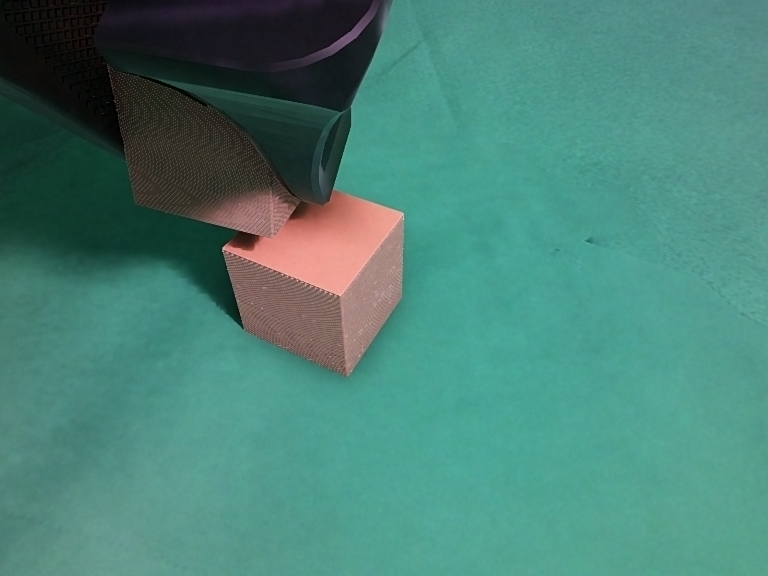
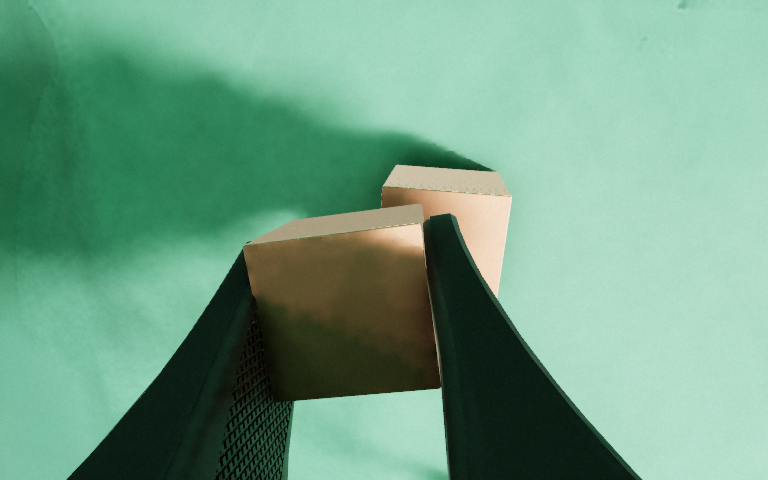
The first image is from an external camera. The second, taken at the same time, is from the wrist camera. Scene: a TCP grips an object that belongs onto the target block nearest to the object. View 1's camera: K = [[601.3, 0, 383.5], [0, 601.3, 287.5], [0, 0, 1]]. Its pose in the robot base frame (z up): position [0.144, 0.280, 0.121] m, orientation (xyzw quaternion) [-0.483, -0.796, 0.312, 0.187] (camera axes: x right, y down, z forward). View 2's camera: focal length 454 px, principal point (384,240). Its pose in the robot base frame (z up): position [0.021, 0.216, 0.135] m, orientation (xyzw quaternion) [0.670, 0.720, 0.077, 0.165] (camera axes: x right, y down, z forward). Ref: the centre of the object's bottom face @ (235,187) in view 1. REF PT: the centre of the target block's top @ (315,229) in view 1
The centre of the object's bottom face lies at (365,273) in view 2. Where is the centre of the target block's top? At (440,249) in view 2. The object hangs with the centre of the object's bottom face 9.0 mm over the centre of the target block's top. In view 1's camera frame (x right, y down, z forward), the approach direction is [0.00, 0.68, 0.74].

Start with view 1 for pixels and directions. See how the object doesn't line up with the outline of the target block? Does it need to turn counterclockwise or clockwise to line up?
clockwise

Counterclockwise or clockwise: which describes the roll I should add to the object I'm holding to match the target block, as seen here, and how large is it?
Clockwise, 12°.

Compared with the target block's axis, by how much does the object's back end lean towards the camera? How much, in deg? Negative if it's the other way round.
-5

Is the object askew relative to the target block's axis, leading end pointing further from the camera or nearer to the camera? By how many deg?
5° nearer

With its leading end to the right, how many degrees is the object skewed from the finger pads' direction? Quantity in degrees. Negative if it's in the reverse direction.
0

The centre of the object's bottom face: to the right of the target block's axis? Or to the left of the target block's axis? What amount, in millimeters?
15.8 mm left

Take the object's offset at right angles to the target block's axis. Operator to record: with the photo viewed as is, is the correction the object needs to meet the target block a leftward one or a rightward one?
Rightward

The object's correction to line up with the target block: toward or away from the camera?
Toward

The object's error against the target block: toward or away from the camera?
Away

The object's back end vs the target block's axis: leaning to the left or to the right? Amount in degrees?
7° right

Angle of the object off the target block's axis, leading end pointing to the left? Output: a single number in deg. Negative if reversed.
7
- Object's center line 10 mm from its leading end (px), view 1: (232,145)
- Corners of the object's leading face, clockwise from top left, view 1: (134,205), (204,143), (323,171), (273,239)
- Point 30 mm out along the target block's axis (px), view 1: (301,111)
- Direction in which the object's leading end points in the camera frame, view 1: [-0.10, 0.76, 0.65]
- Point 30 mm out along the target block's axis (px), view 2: (437,306)
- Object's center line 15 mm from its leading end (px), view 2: (355,292)
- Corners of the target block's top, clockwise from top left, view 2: (381,185), (513,195), (496,309), (375,297)
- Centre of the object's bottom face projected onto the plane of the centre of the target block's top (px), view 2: (371,259)
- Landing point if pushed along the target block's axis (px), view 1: (242,218)
